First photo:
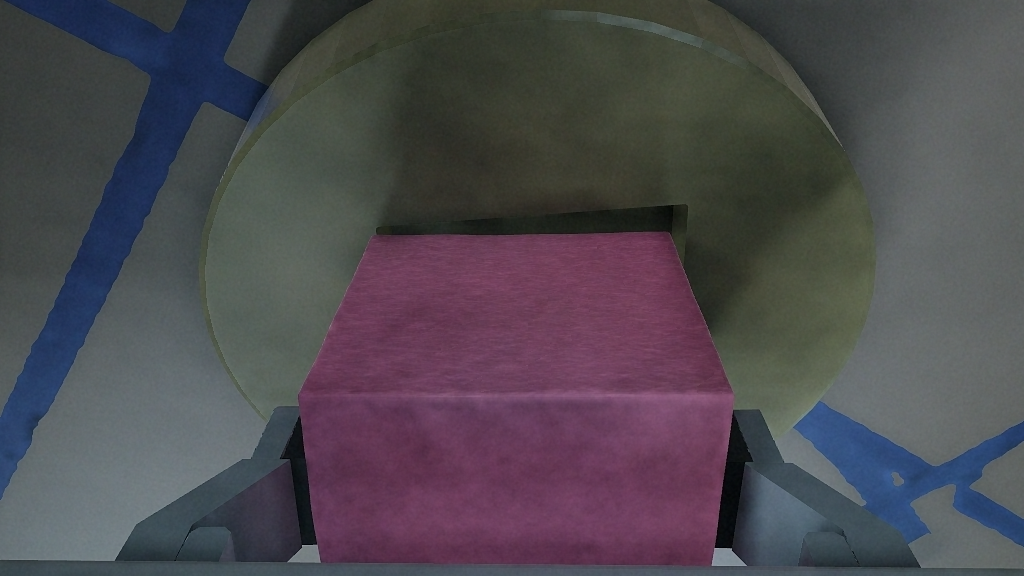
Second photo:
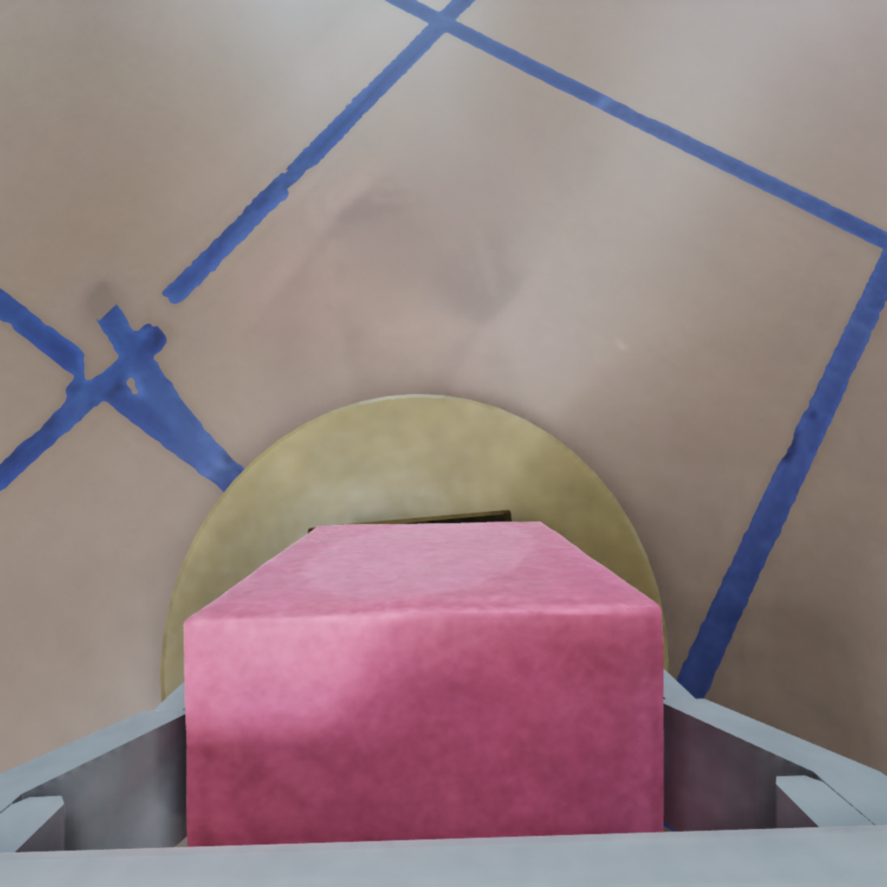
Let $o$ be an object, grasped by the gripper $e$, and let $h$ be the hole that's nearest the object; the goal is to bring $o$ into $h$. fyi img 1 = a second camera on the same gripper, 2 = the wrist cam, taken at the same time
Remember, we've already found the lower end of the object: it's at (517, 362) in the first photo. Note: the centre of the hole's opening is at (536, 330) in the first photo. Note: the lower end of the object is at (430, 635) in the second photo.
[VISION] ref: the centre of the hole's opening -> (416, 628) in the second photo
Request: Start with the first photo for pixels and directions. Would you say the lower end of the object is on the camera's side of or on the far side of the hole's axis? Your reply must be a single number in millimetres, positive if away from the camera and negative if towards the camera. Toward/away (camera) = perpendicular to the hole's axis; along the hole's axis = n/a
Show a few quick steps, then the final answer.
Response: Leading end at (517, 362), hole at (536, 330)
Gap along the axis ≈ 9.7 mm
Pushed straight in, it lands at (517, 330)
Its miss has a component of 1.3 px towards the camera
Scale that way ≈ 3.36 px/mm
Offset = 1.3 / 3.36 = 0.4 mm
Answer: -0.4
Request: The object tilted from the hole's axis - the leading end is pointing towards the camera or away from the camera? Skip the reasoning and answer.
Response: Away
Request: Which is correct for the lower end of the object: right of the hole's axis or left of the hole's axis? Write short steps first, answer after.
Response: Leading end at (517, 362), hole at (536, 330)
Gap along the axis ≈ 9.7 mm
Pushed straight in, it lands at (517, 330)
Its miss has a component of 19.4 px left
Scale that way ≈ 4.61 px/mm
Offset = 19.4 / 4.61 = 4.2 mm
Answer: Left
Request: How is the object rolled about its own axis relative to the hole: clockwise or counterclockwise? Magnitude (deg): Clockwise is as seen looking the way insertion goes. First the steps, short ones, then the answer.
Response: Across its leading end, its midline runs from (377, 362) to (659, 361)
Matched to the hole, that would run from (378, 370) to (659, 353)
So it's rolled about 4° clockwise
Answer: Clockwise, 4°
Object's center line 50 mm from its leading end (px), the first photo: (518, 528)
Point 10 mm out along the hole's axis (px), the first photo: (538, 363)
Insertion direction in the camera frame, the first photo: [-0.01, -0.65, 0.76]
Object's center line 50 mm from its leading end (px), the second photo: (427, 799)
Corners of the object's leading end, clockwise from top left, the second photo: (315, 524), (540, 520), (543, 745), (317, 752)
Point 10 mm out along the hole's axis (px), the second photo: (414, 635)
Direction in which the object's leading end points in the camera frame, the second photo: [-0.02, 0.01, 1.00]
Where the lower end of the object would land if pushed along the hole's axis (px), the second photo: (431, 629)
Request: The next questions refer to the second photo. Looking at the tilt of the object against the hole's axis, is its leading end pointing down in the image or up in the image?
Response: Up
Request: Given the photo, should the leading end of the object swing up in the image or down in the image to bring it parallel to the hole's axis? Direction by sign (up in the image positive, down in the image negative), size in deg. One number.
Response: -15
